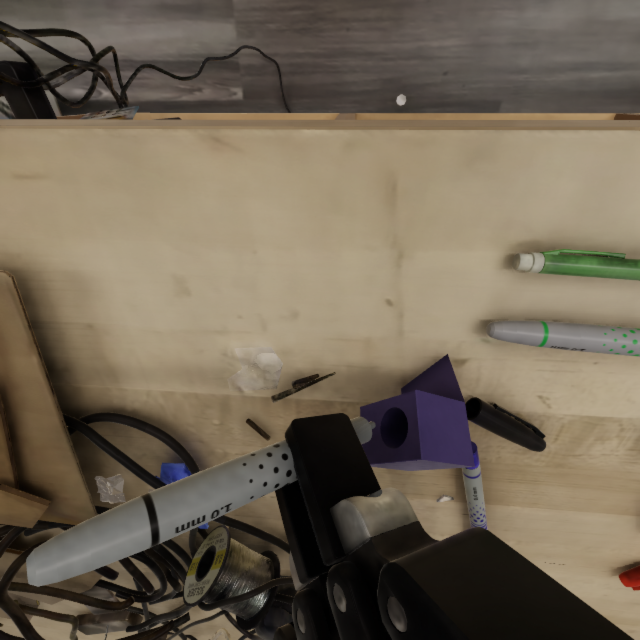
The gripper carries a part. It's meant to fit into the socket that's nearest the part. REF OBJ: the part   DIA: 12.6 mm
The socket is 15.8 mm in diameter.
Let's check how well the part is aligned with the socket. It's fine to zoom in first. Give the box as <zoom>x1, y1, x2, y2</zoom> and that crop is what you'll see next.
<zoom>330, 370, 430, 470</zoom>
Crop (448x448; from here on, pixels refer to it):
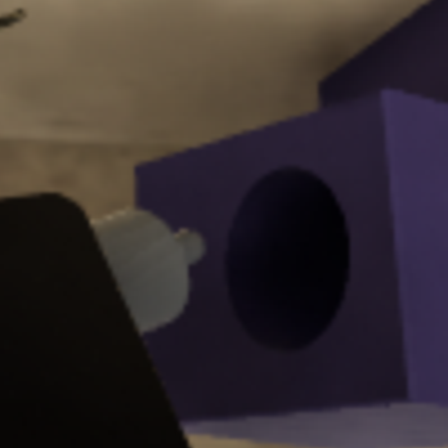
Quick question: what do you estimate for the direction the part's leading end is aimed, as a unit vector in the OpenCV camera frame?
[0.77, -0.09, 0.64]
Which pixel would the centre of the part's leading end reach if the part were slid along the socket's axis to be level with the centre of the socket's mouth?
(275, 256)
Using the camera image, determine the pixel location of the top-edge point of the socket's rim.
(295, 167)
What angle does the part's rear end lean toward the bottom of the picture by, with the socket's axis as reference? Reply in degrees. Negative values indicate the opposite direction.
+23
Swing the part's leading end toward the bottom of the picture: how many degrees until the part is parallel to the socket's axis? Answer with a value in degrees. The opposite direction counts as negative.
+23
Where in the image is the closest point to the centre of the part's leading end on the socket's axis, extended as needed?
(208, 243)
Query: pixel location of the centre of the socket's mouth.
(284, 257)
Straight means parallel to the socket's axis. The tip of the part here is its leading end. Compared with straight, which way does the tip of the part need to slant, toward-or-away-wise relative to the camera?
Toward the camera
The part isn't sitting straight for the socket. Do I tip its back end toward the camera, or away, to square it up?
Away
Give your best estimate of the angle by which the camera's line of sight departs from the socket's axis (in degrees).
48
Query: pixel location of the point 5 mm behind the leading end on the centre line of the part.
(159, 259)
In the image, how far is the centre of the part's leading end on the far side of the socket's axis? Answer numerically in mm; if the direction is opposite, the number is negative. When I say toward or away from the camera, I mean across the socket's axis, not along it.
+1.3
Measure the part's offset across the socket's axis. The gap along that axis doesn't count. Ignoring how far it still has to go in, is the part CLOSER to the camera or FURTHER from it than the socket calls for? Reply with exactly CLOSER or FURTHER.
FURTHER
